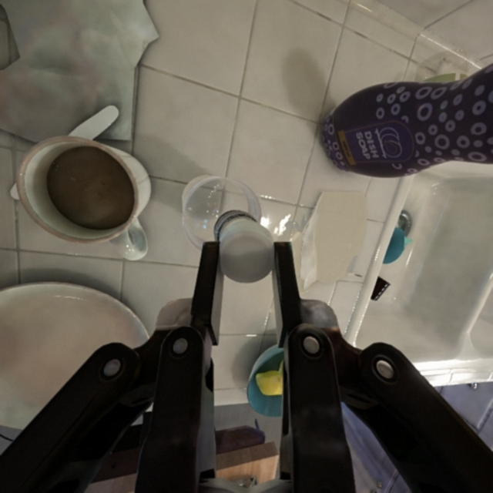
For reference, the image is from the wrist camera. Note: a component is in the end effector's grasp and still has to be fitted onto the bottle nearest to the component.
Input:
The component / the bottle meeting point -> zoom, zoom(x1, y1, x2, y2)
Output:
zoom(200, 190, 310, 300)
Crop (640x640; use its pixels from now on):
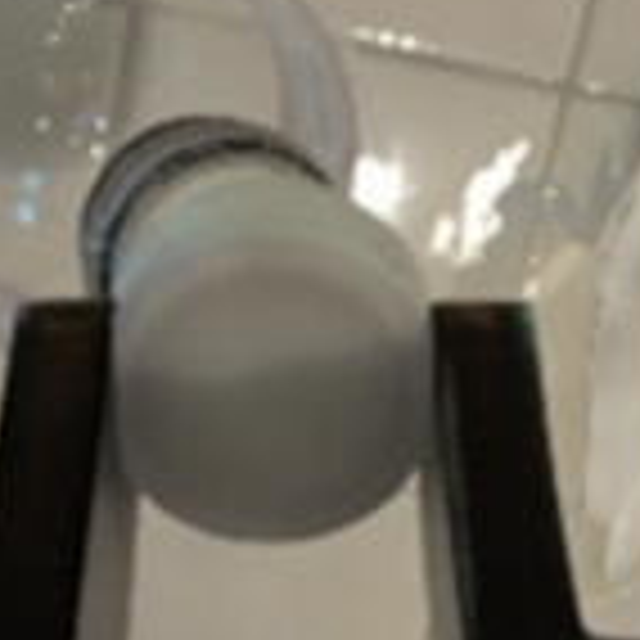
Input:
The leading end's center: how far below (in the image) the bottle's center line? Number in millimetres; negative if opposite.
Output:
-2
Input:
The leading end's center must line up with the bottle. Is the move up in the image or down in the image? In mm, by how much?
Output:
2 mm down
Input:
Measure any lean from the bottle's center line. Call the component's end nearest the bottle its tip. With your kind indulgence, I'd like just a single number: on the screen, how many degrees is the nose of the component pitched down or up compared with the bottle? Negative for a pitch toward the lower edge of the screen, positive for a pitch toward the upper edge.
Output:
+5.1°
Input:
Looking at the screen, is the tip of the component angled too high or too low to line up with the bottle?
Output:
Too high
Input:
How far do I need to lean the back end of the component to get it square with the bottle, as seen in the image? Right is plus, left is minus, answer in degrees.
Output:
14.8°
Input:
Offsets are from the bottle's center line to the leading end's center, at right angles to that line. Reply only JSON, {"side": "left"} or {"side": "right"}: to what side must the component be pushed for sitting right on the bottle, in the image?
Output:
{"side": "right"}
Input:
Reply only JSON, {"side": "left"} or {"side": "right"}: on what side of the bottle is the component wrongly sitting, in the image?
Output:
{"side": "left"}
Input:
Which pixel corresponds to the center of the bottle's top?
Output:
(242, 283)
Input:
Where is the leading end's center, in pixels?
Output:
(269, 330)
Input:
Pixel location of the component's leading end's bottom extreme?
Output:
(269, 472)
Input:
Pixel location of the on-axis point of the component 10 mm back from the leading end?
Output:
(269, 383)
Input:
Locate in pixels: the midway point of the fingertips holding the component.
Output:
(271, 383)
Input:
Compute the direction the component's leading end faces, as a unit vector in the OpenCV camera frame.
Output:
[0.00, -0.39, 0.92]
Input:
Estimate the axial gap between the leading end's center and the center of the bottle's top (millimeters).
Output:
20
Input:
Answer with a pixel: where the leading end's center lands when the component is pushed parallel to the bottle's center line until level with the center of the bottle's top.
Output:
(215, 267)
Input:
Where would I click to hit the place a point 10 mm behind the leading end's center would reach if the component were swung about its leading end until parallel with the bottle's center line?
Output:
(304, 370)
